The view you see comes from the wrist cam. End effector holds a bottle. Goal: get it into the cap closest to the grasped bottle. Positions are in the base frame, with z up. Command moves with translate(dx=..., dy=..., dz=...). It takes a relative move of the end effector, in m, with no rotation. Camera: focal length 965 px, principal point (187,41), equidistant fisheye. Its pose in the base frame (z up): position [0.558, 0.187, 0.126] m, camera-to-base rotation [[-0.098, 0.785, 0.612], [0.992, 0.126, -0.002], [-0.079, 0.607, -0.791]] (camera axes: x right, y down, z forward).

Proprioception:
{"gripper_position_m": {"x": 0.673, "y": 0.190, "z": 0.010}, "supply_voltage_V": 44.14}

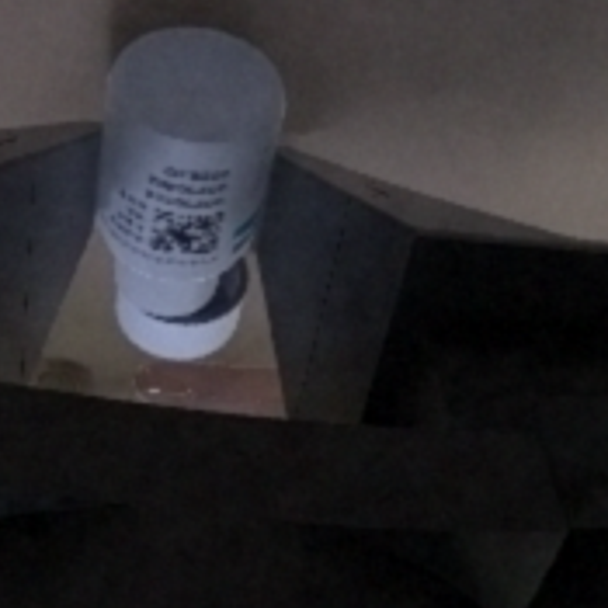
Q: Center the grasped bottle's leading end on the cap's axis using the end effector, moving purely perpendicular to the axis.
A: translate(dx=0.000, dy=0.003, dz=-0.002)
